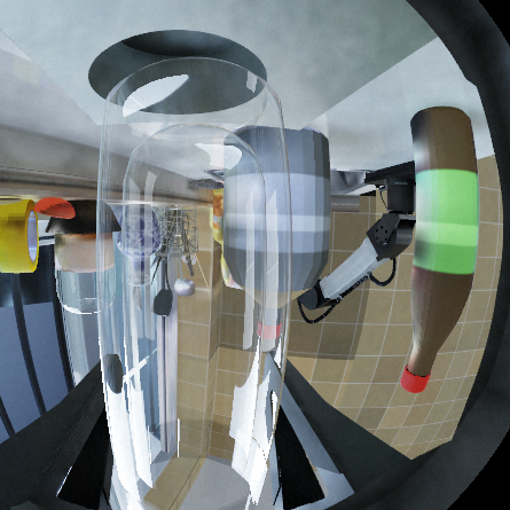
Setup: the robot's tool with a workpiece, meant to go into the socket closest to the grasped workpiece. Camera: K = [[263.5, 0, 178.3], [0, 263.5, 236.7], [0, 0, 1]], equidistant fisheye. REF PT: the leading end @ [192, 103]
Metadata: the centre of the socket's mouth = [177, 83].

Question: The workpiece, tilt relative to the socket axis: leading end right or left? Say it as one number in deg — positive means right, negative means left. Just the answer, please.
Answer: -1
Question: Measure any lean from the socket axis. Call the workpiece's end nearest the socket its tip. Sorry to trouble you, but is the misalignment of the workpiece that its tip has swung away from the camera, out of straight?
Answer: Yes
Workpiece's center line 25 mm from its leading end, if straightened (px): [192, 173]
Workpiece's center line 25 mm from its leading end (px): [193, 171]
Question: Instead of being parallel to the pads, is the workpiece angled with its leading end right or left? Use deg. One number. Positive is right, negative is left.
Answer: 0
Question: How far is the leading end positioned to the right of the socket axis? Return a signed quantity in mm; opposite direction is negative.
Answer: 5.2
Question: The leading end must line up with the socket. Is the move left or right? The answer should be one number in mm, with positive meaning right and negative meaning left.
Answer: -5.2
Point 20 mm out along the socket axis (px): [177, 135]
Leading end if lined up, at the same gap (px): [177, 103]
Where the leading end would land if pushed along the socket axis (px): [192, 84]
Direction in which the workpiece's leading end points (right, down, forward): [0.00, -1.00, 0.04]
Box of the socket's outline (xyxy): [88, 30, 267, 114]
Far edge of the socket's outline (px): [179, 114]
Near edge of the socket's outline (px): [174, 29]
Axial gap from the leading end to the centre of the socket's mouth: 8.0 mm
